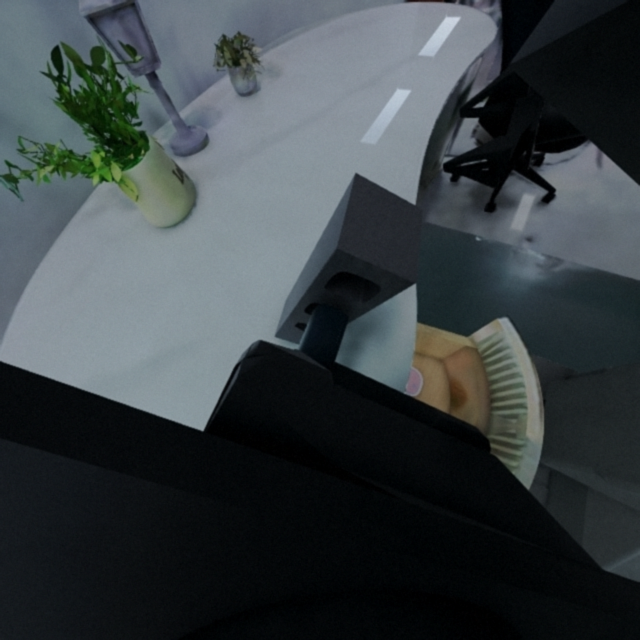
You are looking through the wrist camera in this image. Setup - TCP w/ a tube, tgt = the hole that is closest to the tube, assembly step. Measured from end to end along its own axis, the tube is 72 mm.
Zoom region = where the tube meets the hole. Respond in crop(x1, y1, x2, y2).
crop(260, 270, 390, 400)
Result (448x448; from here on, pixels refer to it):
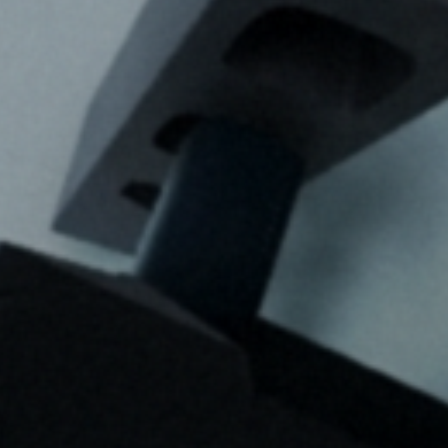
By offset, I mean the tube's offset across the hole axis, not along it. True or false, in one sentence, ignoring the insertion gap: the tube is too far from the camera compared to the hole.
False, it is not too far from the camera.
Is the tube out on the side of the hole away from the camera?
No
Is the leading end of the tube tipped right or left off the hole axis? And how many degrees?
Right, 7 deg
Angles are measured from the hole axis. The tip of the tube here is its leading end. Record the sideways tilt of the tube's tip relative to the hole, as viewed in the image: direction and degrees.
Right, 7°
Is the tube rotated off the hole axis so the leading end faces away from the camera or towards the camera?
Away
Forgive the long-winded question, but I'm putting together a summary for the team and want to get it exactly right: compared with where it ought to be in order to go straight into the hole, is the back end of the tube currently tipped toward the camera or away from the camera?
Toward
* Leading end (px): (245,151)
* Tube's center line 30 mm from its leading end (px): (189,303)
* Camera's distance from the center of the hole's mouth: 14.9 cm
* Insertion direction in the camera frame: [0.22, -0.90, 0.37]
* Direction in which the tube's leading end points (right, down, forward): [0.33, -0.84, 0.42]
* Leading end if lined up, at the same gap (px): (218,163)
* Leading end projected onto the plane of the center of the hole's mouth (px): (249,136)
